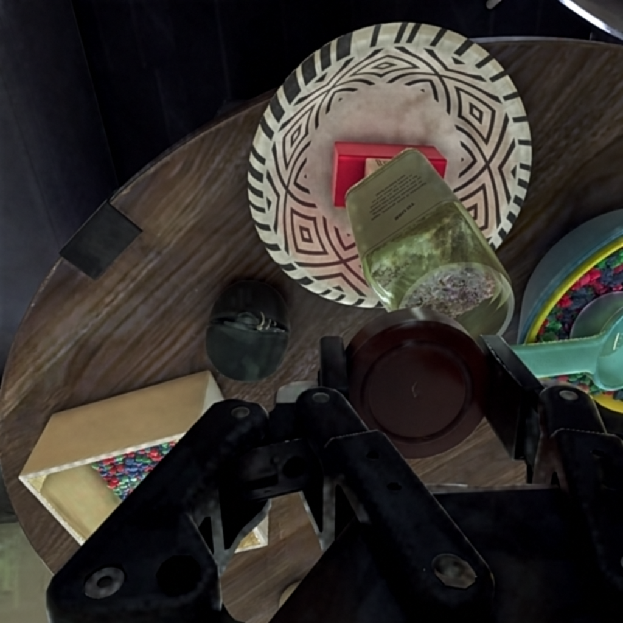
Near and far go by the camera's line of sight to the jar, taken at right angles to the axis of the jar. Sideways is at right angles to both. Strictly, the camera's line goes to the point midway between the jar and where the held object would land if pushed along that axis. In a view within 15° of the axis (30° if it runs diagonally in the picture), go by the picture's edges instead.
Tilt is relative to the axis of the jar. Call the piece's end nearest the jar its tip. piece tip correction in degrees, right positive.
4.1
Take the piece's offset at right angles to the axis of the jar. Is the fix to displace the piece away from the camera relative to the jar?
No
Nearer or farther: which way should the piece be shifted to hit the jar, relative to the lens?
Nearer
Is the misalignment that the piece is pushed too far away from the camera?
Yes
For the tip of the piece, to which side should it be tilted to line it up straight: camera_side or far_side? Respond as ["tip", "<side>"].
["tip", "camera_side"]
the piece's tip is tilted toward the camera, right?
no
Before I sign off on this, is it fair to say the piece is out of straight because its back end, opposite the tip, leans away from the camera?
No
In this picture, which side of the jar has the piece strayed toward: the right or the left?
It has strayed toward the left.
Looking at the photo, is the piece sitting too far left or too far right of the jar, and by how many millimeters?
Too far left, 21 mm
